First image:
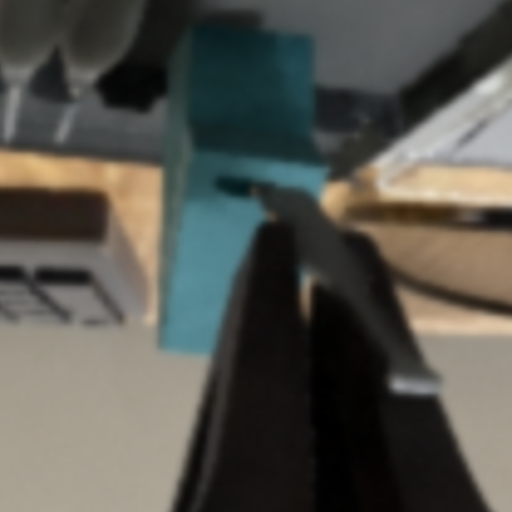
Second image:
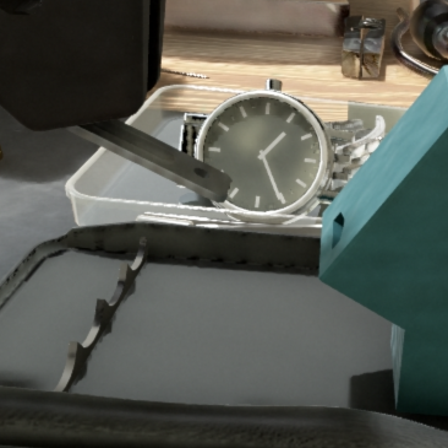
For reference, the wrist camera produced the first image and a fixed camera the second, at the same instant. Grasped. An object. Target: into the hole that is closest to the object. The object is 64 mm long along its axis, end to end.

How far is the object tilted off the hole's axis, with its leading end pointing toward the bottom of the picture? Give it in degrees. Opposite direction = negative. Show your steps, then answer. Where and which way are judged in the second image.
Leading end at (228, 190)
10 mm back along its center line: (158, 156)
If it were straight, that would be at (162, 150)
The difference has a component of 6.8 px toward the bottom of the picture
At about 7.5 px/mm, that's 6.8 / 7.5 = 0.9 mm
Its rear end leans asin(0.9 / 10) = 5° that way, so its leading end points toward the top of the picture
Answer: -5
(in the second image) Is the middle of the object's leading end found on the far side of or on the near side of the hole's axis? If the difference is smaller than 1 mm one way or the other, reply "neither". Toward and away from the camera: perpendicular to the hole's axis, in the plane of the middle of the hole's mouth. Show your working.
The second image: leading end at (228, 190), hole at (338, 227)
The first image: leading end at (279, 190), hole at (244, 189)
Let g be the gap along the axis, d the offset away from the second image's camera, and s the offset downward in the second image
s ≈ 3.6 mm
In the second image it looks 15.4 mm out along the axis: 0.96 g + 0.28 d = 15.4
In the first image it looks 4.1 mm across the axis (right is positive): 1.0 d - 0.03 s = 4.1
Solving: g = 14.8 mm, d = 4.2 mm
Answer: far side
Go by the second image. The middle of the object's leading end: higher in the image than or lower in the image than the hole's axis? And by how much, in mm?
lower, 3.6 mm
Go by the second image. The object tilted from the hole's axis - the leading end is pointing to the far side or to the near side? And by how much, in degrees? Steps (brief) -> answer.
If it were straight, the object would be seen about 81° from end-on
It's seen about 85° from end-on
Its rear end leans 85 - 81 = 4° to the far side, so its leading end points to the near side
Answer: near side, 4 degrees
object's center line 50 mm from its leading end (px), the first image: (373, 323)
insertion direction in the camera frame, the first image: [-0.18, -0.29, 0.94]
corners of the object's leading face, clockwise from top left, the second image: (233, 176), (227, 198), (223, 205), (230, 182)
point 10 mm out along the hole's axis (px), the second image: (278, 190)
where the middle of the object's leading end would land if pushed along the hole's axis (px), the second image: (318, 244)
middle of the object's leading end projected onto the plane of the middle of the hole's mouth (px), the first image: (266, 155)
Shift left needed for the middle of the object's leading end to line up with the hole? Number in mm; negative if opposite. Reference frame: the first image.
4.3
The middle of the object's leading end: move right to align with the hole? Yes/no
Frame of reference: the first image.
no
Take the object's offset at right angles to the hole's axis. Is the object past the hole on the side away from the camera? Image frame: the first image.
No
